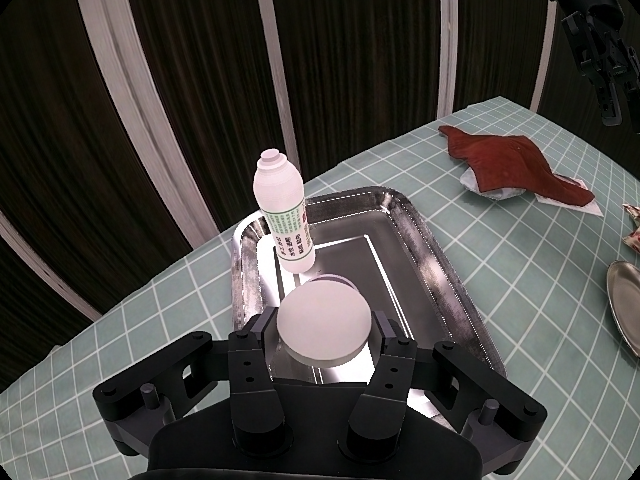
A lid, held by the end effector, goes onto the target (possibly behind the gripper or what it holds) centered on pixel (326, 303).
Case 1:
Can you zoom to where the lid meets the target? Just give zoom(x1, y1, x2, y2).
zoom(240, 200, 450, 410)
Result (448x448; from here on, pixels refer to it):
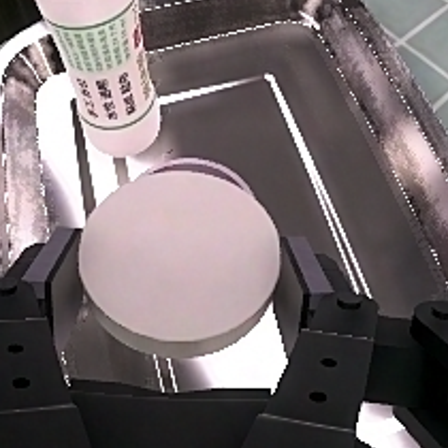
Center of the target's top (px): (184, 220)
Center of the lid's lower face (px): (179, 270)
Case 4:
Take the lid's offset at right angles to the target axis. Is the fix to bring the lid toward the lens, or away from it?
Away from the lens, 19.9 mm.
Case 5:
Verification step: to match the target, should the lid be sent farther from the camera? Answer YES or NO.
YES
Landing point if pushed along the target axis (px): (182, 282)
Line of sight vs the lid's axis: 30 degrees
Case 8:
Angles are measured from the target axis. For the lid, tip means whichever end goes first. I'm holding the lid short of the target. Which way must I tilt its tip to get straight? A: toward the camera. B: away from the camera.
B
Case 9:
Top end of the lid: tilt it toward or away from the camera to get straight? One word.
toward
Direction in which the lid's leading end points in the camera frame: [0.00, 0.75, 0.66]
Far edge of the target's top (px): (171, 159)
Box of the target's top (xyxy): [111, 158, 259, 289]
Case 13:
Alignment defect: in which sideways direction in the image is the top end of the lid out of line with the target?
Right
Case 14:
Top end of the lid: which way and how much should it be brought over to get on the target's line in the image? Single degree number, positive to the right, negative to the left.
-7°
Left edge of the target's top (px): (111, 234)
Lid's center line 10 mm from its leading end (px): (179, 250)
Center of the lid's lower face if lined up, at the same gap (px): (182, 205)
